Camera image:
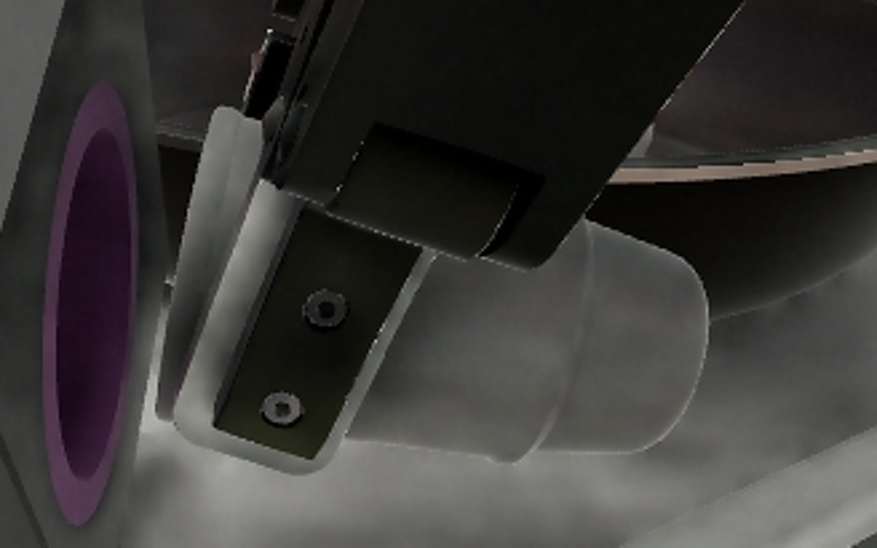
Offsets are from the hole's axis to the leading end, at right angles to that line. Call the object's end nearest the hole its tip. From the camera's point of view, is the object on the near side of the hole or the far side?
The far side.
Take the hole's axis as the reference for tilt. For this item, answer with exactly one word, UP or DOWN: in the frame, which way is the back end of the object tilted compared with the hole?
DOWN
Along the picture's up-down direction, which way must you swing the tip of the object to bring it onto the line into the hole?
Downward
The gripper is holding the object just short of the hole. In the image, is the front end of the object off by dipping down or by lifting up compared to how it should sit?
up
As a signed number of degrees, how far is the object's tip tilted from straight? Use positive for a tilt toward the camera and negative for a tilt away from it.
+4°
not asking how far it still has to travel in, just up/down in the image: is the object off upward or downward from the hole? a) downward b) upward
b
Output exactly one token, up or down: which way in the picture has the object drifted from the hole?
up
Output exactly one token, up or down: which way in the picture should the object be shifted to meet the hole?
down
